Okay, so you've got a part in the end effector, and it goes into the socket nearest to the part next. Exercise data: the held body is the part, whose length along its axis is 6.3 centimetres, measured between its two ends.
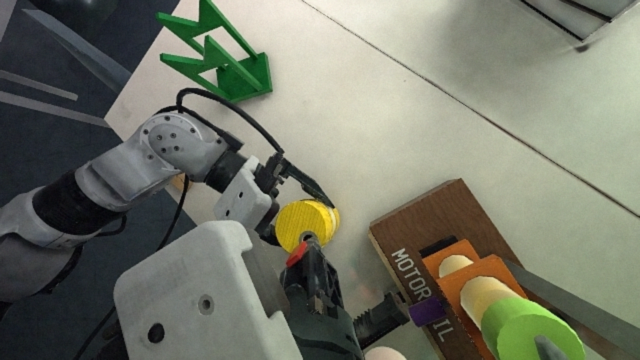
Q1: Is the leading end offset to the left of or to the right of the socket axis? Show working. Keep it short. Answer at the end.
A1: Leading end at (314, 240), socket at (308, 241)
Gap along the axis ≈ 3.2 mm
Pushed straight in, it lands at (315, 240)
Its miss has a component of 7.0 px to the right
Scale that way ≈ 0.9 px/mm
Offset = 7.0 / 0.9 = 7.8 mm
=> Right

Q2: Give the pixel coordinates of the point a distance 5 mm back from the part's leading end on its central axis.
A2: (313, 242)

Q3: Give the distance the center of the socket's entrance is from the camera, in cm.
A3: 24.4 cm

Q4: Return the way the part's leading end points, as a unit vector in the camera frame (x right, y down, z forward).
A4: [0.12, -0.12, 0.99]

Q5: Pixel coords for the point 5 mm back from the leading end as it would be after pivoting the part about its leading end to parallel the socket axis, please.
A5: (313, 241)

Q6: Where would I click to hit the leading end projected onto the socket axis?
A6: (307, 241)
